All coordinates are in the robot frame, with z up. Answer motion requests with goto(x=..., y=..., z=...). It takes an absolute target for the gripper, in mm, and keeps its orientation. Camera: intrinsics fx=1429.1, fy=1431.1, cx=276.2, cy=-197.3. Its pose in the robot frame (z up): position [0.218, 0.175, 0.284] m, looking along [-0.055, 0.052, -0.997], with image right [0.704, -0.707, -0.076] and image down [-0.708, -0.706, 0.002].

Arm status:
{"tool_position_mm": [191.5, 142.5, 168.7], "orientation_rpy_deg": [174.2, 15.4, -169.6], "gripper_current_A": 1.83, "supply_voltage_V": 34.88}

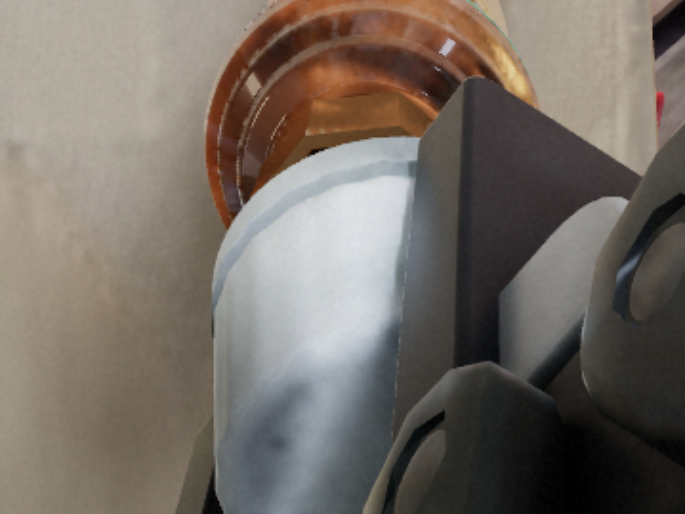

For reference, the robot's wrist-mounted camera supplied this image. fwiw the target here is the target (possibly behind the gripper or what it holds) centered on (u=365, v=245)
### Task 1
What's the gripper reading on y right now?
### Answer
142.5 mm
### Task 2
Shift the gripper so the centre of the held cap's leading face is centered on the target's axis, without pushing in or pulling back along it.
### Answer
goto(x=186.9, y=141.7, z=168.7)
